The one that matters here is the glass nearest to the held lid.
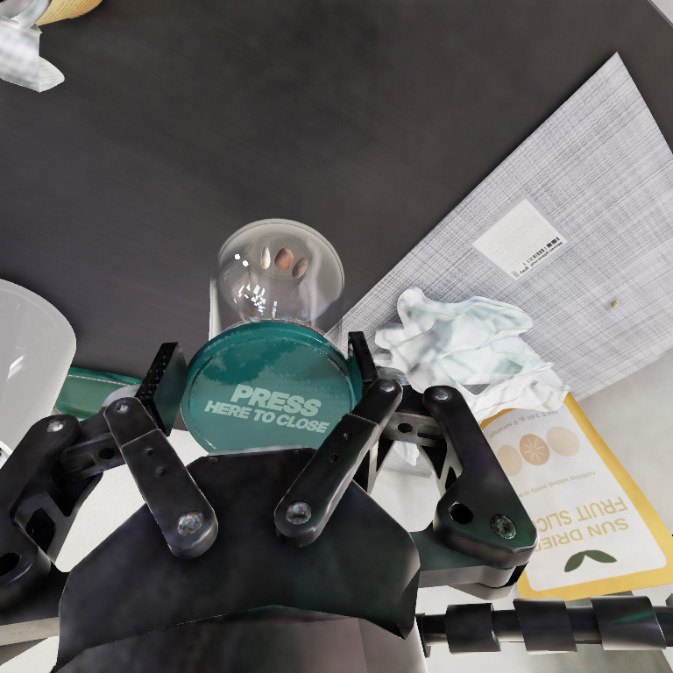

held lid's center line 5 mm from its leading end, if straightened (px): [271, 408]
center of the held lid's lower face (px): [272, 400]
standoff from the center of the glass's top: 23.9 mm

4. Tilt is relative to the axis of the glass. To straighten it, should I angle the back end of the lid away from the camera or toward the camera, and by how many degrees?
Away from the camera, 19 degrees

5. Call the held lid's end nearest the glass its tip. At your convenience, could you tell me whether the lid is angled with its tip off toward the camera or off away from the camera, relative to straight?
Away
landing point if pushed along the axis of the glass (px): [274, 364]
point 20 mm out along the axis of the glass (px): [273, 394]
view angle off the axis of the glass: 50°

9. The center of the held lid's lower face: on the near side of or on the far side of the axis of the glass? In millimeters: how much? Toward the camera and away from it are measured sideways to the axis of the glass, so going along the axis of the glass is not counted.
0.4 mm to the near side

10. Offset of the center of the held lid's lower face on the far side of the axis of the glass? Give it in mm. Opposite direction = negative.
-0.4
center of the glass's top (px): [275, 364]
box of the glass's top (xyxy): [207, 316, 339, 401]
